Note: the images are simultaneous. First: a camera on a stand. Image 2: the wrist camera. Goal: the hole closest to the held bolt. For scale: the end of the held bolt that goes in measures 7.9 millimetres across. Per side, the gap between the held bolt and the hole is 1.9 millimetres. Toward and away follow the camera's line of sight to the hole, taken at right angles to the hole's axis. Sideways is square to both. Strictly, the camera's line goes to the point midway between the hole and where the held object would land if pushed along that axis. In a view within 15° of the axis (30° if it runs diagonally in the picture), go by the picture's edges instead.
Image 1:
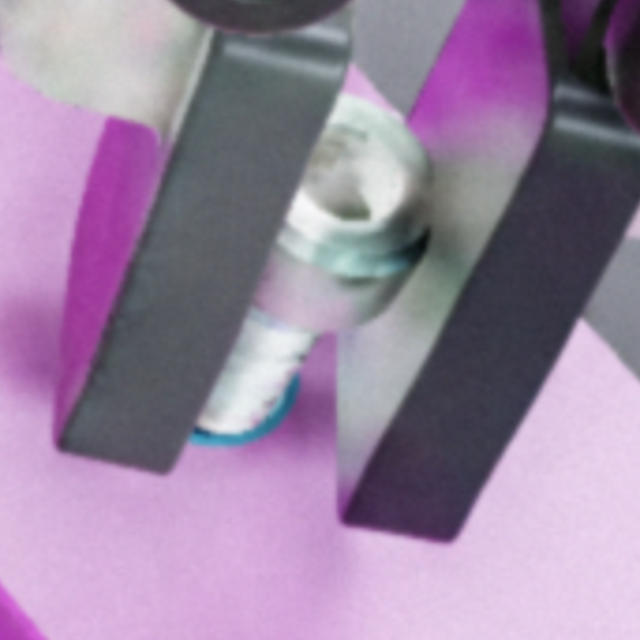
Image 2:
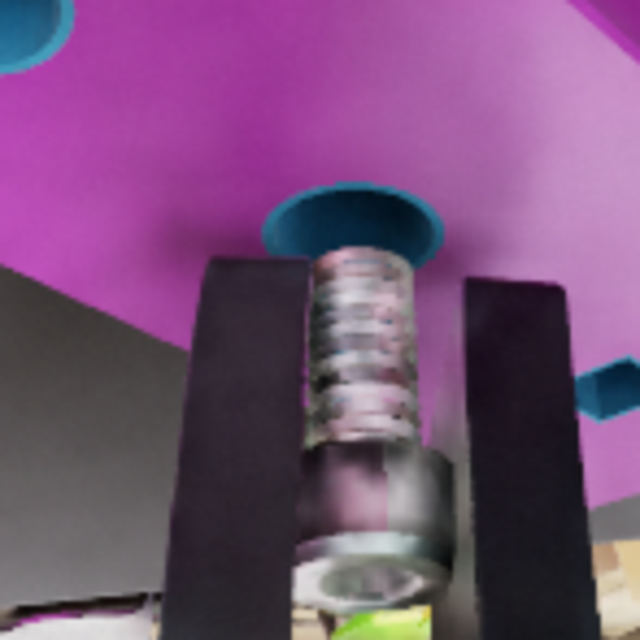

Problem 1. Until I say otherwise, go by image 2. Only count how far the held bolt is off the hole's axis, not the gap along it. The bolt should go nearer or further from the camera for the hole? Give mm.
Nearer, 3 mm.

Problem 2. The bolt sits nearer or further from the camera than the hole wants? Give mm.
Further, 3 mm.
